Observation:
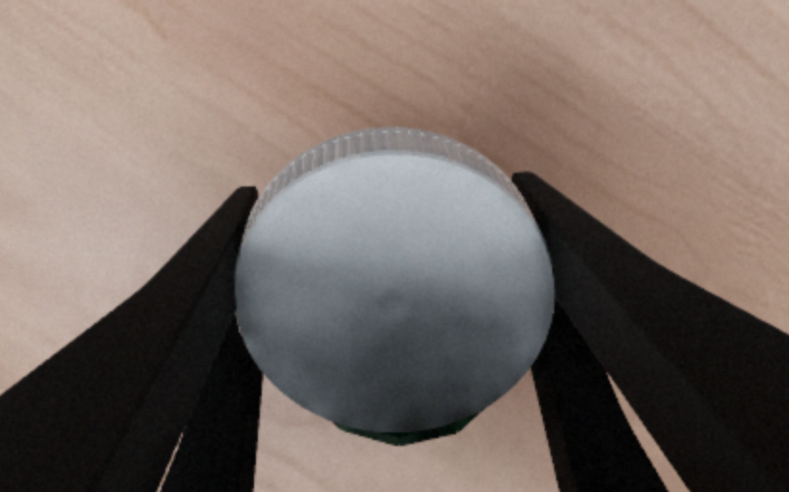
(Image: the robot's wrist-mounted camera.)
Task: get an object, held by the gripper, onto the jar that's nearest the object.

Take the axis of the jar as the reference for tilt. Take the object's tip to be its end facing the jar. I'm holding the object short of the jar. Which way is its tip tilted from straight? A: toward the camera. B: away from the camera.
A
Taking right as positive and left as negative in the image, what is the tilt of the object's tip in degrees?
3°
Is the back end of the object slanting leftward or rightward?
It slants leftward.
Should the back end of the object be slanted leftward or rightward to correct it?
It should be slanted rightward.
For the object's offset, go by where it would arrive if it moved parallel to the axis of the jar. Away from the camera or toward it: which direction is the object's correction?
Away from the camera.
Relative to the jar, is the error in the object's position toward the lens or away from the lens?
Toward the lens
